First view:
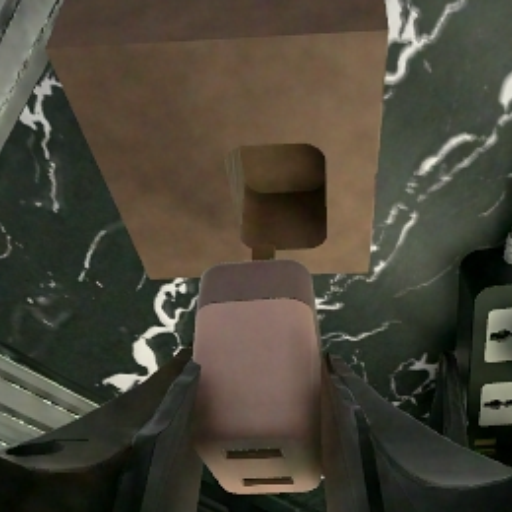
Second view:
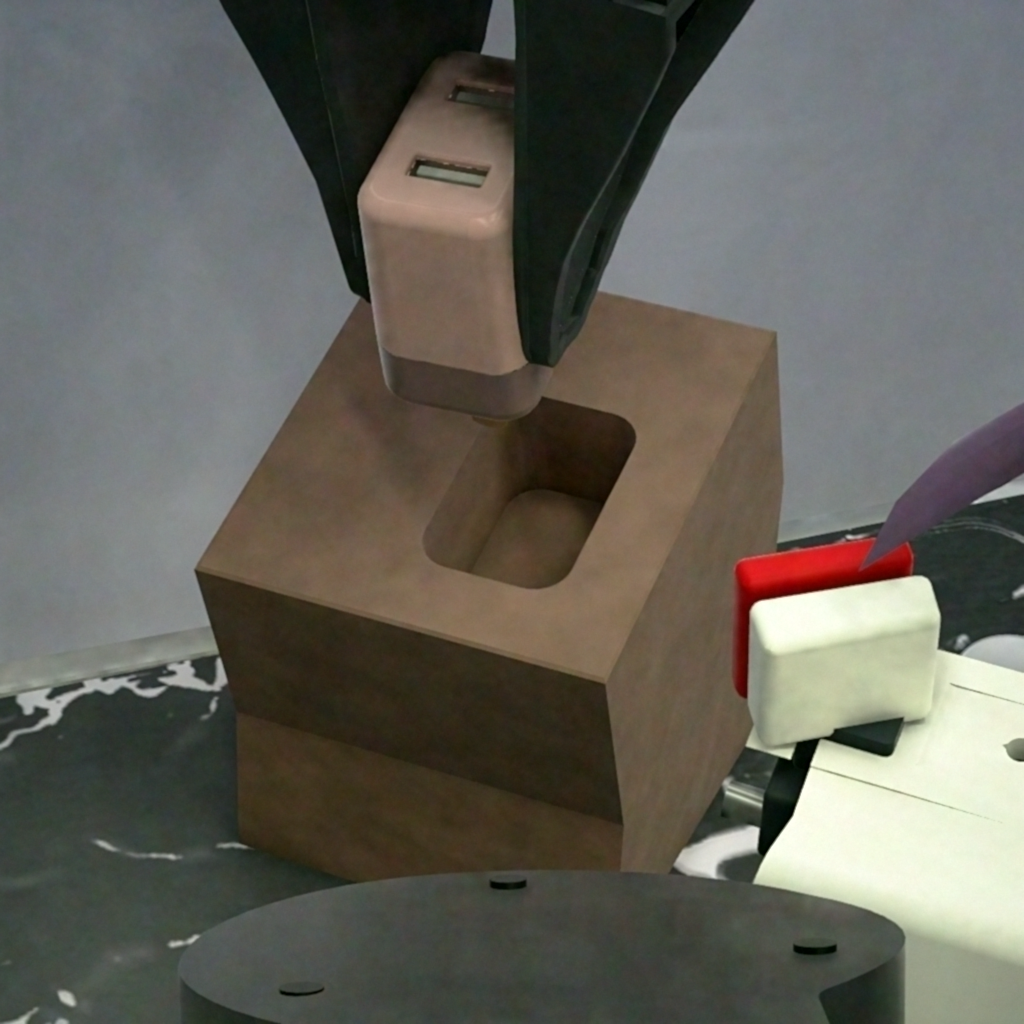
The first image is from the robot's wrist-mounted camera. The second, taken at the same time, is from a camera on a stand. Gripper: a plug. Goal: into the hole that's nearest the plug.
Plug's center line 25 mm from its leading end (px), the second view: (489, 295)
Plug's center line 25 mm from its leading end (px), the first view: (265, 334)
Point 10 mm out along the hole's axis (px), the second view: (524, 451)
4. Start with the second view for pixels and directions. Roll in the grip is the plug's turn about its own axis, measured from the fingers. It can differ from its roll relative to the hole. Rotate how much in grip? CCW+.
-9°
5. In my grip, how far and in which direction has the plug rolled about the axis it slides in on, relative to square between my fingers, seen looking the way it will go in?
9° counterclockwise
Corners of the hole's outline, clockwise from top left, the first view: (221, 146), (325, 142), (327, 248), (243, 251)
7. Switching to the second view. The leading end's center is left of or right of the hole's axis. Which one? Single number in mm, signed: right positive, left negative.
-2.2
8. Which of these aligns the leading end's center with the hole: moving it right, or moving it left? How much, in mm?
2.2 mm right
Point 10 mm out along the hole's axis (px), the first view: (278, 227)
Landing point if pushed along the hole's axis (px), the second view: (516, 483)
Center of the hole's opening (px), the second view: (530, 488)
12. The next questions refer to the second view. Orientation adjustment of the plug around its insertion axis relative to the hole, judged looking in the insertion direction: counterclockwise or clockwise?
clockwise
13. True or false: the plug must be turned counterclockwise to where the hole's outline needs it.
False
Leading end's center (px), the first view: (267, 260)
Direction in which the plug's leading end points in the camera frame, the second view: [0.09, 0.65, 0.75]
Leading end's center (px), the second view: (503, 398)
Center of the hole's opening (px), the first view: (279, 202)
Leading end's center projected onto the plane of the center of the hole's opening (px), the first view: (270, 202)
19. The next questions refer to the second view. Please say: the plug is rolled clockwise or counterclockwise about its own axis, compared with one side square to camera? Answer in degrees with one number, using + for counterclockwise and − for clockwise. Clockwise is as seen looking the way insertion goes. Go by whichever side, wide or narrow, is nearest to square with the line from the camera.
-25
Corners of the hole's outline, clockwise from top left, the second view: (504, 386), (647, 421), (557, 597), (409, 557)
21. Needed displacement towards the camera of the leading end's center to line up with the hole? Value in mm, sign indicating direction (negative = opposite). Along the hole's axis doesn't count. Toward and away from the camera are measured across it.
1.8
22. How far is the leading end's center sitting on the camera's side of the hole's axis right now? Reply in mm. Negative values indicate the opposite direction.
-1.8
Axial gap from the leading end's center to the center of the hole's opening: 22.5 mm
